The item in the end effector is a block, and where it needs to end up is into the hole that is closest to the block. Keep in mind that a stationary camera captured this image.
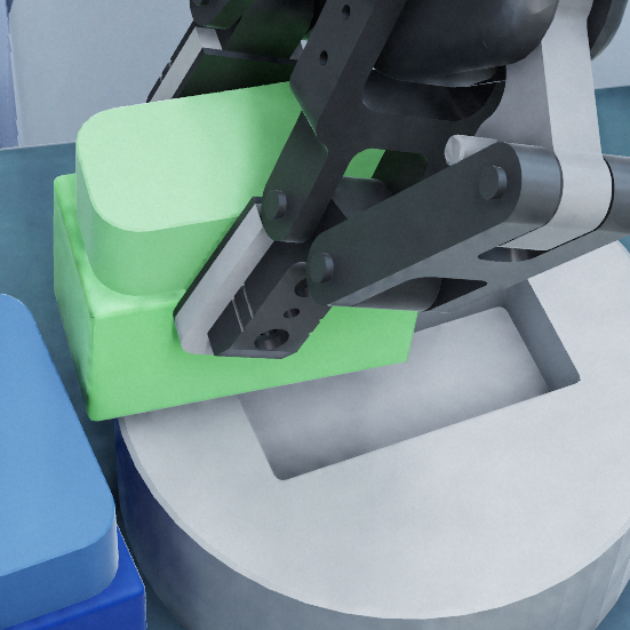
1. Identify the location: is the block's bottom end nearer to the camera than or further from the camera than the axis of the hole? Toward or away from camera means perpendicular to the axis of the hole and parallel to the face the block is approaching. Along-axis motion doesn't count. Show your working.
Leading end at (231, 326), hole at (399, 363)
Gap along the axis ≈ 5.5 mm
Pushed straight in, it lands at (230, 342)
Its miss has a component of 8.8 px further from the camera
Scale that way ≈ 4.12 px/mm
Offset = 8.8 / 4.12 = 2.1 mm
So: Further
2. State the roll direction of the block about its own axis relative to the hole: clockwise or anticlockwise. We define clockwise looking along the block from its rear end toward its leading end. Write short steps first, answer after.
Across its leading end, its midline runs from (70, 355) to (386, 298)
Matched to the hole, that would run from (75, 370) to (380, 284)
So it's rolled about 7° clockwise
So: Clockwise
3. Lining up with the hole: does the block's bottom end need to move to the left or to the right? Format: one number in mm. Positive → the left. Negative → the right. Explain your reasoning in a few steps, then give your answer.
Leading end at (231, 326), hole at (399, 363)
Gap along the axis ≈ 5.5 mm
Pushed straight in, it lands at (230, 342)
Its miss has a component of 169.8 px to the left
Scale that way ≈ 5.0 px/mm
Offset = 169.8 / 5.0 = 34.0 mm
So: -34.0
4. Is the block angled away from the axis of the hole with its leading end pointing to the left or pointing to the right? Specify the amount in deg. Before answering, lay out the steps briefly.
Leading end at (231, 326)
50 mm back along its center line: (246, 171)
If it were straight, that would be at (234, 167)
The difference has a component of 13.3 px to the right
At about 5.57 px/mm, that's 13.3 / 5.57 = 2.4 mm
Its rear end leans asin(2.4 / 50) = 3° that way, so its leading end points to the left
So: Left, 3°
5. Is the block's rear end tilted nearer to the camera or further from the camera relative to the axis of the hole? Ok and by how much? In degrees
Nearer, 1°
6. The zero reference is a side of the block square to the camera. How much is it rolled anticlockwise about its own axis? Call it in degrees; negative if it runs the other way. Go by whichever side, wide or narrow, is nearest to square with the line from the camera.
19
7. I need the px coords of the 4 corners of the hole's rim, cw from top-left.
(213, 345), (512, 252), (584, 381), (277, 482)
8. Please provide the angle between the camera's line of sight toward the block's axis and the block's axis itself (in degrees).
34°
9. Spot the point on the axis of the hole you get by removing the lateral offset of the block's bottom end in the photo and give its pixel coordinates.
(401, 347)
